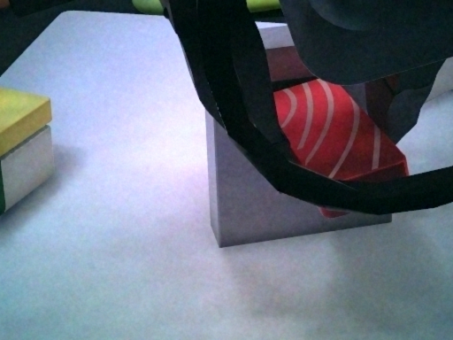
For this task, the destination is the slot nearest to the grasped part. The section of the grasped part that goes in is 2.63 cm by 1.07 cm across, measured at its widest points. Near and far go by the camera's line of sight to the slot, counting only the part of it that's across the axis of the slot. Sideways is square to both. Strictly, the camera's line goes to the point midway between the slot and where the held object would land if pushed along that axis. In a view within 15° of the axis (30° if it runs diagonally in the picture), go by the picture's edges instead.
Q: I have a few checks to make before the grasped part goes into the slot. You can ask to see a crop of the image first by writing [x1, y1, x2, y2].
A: [150, 20, 400, 270]
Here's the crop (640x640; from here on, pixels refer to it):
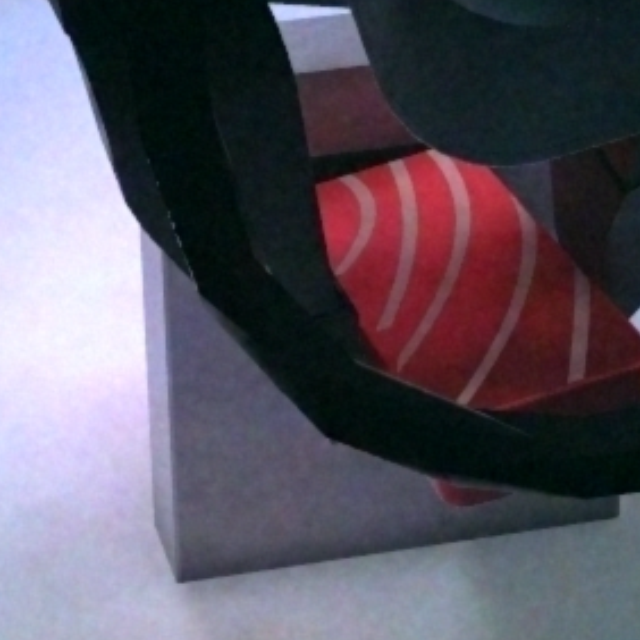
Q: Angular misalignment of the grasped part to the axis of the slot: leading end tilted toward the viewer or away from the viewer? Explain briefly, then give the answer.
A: If it were straight, the grasped part would be seen about 30° from end-on
It's seen about 25° from end-on
Its back end leans 30 - 25 = 5° toward the viewer, so its leading end points away from the viewer
Answer: away
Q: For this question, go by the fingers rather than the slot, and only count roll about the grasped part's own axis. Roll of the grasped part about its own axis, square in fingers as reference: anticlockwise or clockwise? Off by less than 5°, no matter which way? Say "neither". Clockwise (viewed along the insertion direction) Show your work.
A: Across its leading end, its midline runs from (282, 233) to (465, 177)
Square in the fingers, that would run from (282, 234) to (465, 175)
So it's rolled about 1° clockwise
Answer: neither
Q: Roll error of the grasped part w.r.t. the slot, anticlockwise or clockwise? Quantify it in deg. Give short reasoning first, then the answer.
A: Across its leading end, its midline runs from (282, 233) to (465, 177)
Matched to the slot, that would run from (280, 217) to (467, 193)
So it's rolled about 10° anticlockwise
Answer: 10° anticlockwise
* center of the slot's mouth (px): (368, 193)
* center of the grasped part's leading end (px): (374, 204)
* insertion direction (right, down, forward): [-0.21, -0.48, 0.85]
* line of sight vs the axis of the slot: 30°
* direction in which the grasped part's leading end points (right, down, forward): [-0.20, -0.38, 0.90]
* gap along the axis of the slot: 2.4 mm
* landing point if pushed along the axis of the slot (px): (369, 196)
